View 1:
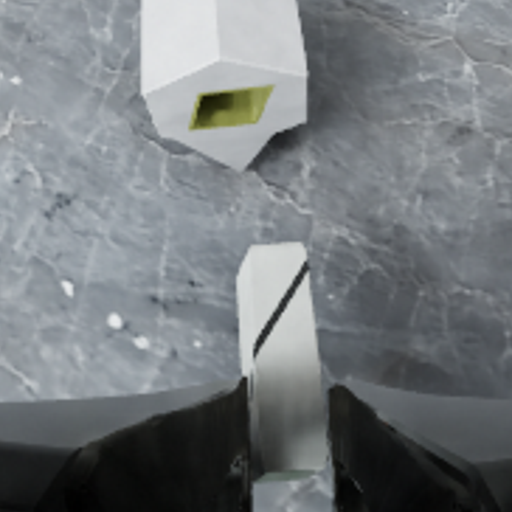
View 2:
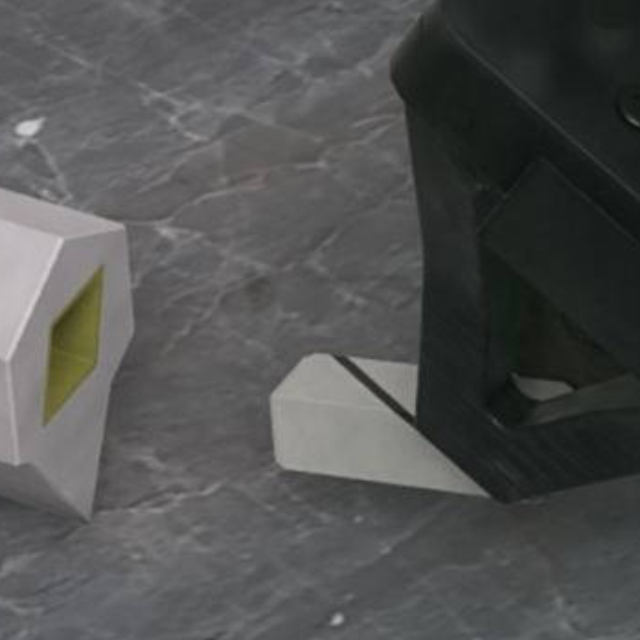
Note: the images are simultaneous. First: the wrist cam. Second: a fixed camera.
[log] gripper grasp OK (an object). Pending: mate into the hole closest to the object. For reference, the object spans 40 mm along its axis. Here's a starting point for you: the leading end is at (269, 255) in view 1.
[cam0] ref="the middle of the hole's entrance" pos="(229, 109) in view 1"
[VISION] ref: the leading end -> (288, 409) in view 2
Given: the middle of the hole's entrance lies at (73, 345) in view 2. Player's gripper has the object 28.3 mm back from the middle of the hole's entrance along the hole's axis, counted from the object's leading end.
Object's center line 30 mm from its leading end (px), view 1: (283, 416)
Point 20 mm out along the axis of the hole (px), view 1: (237, 206)
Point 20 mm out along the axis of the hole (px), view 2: (210, 387)
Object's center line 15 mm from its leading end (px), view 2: (389, 422)
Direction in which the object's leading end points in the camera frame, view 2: [-0.81, -0.09, 0.58]
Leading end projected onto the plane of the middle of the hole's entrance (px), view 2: (93, 349)
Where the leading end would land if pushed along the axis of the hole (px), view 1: (254, 116)
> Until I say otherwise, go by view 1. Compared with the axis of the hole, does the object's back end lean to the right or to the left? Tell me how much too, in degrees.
Left, 1.5°
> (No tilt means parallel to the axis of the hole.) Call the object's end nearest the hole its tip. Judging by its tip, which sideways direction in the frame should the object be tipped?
Left
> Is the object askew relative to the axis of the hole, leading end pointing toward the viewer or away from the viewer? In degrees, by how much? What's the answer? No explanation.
Away, 12.9°
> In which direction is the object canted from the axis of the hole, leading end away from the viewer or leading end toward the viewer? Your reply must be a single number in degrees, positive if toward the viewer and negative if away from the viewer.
-12.9
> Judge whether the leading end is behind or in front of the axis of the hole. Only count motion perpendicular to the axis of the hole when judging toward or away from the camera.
Behind
